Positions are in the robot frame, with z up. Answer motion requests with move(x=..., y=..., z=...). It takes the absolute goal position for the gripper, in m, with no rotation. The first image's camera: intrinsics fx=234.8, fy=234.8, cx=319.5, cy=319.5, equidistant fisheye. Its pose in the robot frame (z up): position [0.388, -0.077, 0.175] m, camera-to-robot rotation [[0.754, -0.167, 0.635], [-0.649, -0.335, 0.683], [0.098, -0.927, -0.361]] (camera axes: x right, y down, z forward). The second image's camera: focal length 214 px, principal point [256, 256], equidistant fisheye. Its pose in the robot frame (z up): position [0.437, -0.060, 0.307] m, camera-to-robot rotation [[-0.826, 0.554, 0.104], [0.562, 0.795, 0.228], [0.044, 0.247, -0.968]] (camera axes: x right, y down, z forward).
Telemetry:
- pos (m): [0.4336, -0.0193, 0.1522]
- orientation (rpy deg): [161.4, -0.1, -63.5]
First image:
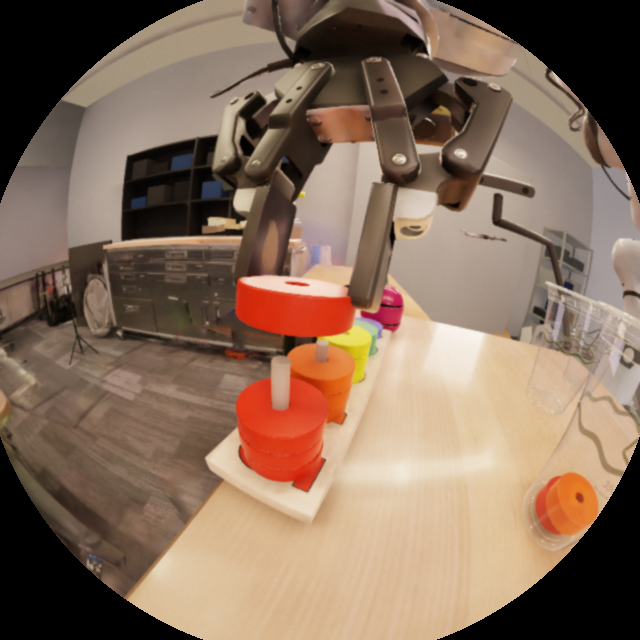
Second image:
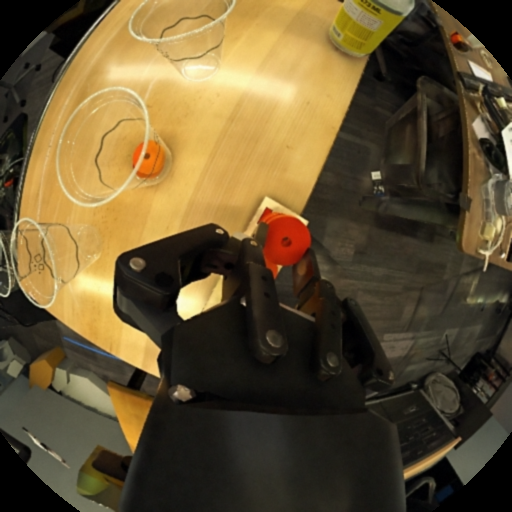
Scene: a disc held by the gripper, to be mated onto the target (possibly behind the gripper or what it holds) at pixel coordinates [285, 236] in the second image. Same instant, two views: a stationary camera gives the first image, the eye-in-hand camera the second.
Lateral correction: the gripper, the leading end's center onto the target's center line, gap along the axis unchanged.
move(x=0.4313, y=-0.0159, z=0.1522)

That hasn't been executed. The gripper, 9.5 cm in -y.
move(x=0.4336, y=-0.1143, z=0.1522)

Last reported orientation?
[161.4, -0.1, -63.5]
